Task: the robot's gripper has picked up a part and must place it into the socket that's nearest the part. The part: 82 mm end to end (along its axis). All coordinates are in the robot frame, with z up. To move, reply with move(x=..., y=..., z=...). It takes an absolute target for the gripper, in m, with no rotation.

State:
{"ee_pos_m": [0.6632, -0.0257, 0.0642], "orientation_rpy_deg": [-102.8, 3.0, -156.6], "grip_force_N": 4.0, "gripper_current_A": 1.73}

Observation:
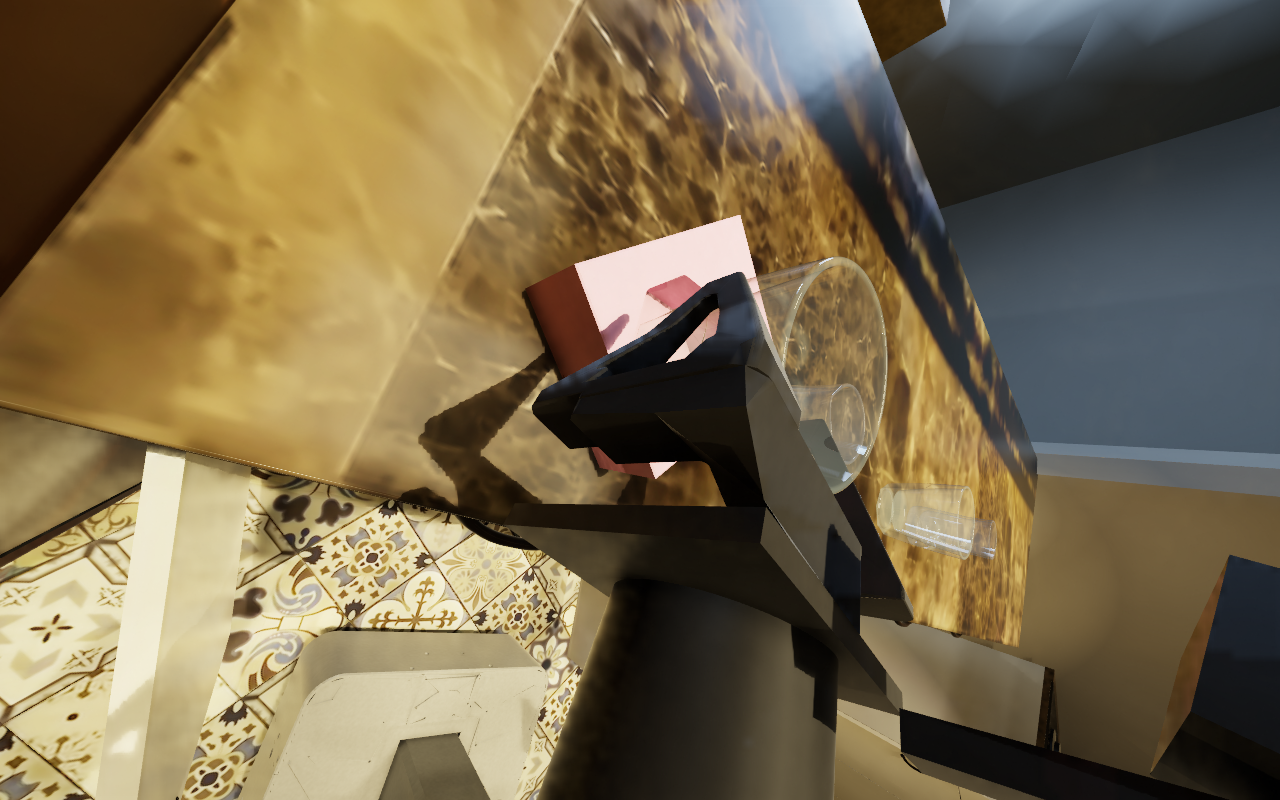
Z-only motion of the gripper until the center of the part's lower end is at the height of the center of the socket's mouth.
move(x=0.6632, y=-0.0257, z=0.0614)
